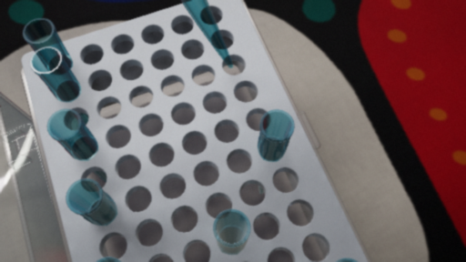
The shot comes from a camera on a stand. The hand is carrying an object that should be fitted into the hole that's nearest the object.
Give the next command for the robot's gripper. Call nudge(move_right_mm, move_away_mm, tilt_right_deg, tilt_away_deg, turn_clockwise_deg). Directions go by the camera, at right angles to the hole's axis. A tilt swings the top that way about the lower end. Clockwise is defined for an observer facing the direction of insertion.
nudge(0.9, 1.4, 17, -4, 0)
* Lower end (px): [231, 66]
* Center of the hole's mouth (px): [233, 64]
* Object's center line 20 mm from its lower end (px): [210, 29]
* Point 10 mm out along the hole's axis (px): [233, 48]
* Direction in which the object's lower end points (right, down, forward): [0.29, 0.41, 0.86]
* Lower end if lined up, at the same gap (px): [233, 62]
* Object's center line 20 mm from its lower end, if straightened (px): [230, 31]
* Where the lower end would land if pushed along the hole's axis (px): [231, 68]
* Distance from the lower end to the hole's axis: 1.6 mm
